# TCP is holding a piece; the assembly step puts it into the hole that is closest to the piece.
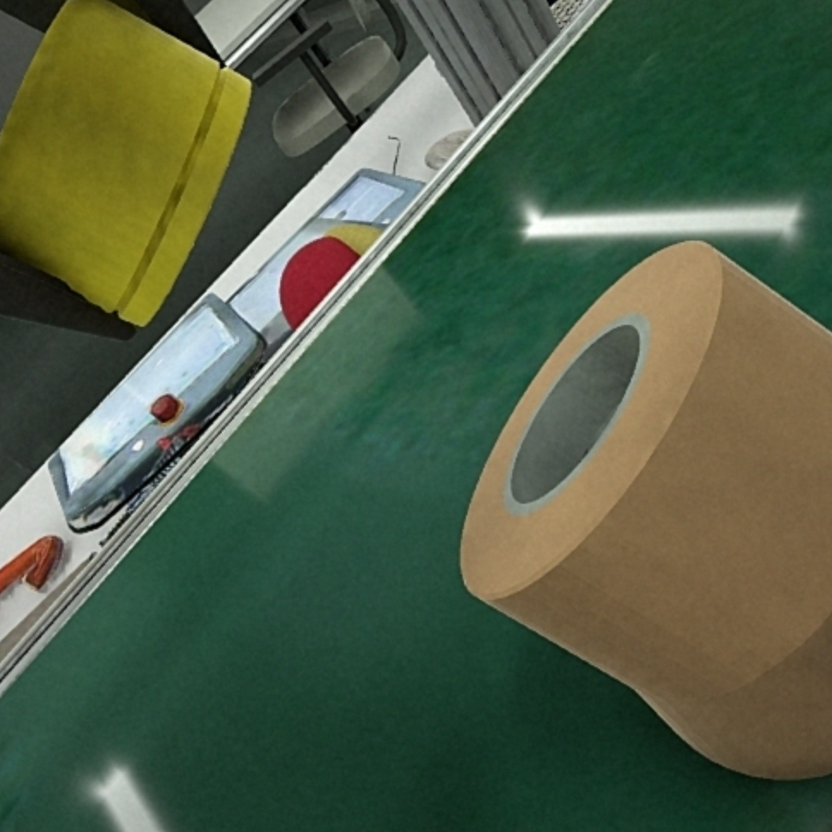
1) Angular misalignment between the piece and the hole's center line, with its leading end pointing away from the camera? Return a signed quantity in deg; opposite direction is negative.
+18
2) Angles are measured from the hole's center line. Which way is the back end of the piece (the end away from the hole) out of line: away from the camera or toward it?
Toward it
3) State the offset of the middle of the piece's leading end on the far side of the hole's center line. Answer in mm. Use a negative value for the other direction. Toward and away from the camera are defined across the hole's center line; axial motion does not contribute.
-23.9
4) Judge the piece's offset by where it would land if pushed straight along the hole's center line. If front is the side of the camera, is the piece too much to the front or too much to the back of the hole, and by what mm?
Too much to the front, 23.9 mm.
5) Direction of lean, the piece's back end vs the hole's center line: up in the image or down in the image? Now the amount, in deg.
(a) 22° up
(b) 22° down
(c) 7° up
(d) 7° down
d
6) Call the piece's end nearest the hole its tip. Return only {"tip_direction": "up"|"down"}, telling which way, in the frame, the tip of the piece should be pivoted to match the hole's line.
{"tip_direction": "down"}
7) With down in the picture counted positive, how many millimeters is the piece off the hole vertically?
4.1 mm
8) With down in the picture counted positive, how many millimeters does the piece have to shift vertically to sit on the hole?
-4.1 mm
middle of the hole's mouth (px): [571, 412]
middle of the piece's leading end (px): [194, 205]
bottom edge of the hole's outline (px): [514, 499]
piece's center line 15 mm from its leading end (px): [64, 142]
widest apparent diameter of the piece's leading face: 269 px
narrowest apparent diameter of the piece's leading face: 28 px
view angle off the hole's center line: 72°
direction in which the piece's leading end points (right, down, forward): [0.82, 0.35, 0.45]
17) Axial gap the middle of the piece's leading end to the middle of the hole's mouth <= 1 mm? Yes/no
no
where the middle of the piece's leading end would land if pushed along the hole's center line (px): [602, 466]
